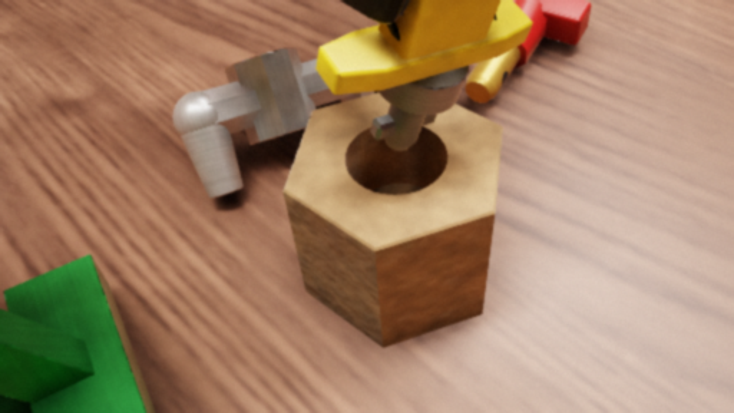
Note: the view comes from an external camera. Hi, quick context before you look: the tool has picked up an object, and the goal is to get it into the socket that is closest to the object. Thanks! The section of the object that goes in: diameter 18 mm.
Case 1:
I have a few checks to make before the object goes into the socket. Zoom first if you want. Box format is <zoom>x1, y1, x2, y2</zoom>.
<zoom>240, 0, 570, 330</zoom>
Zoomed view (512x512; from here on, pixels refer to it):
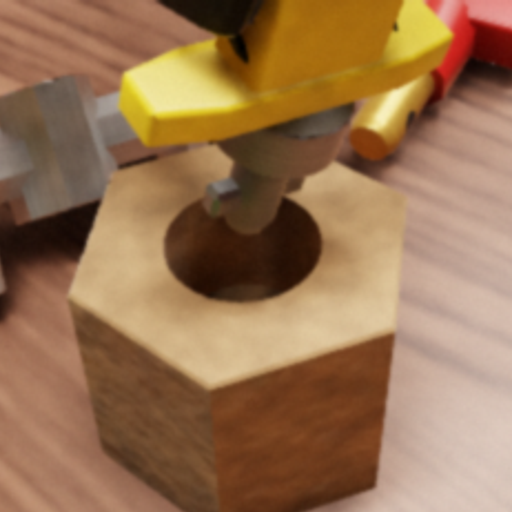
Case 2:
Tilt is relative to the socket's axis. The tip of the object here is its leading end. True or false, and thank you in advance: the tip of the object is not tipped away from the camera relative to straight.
False
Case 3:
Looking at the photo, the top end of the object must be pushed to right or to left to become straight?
left
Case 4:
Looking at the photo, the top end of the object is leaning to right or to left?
right
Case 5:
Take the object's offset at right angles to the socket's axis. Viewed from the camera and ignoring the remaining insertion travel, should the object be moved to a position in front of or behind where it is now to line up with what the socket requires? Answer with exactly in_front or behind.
in_front
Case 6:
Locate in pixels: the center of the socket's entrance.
(242, 243)
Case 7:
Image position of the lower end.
(244, 220)
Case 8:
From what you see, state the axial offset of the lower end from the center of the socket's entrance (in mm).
3
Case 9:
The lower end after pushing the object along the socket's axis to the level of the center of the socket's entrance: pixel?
(245, 235)
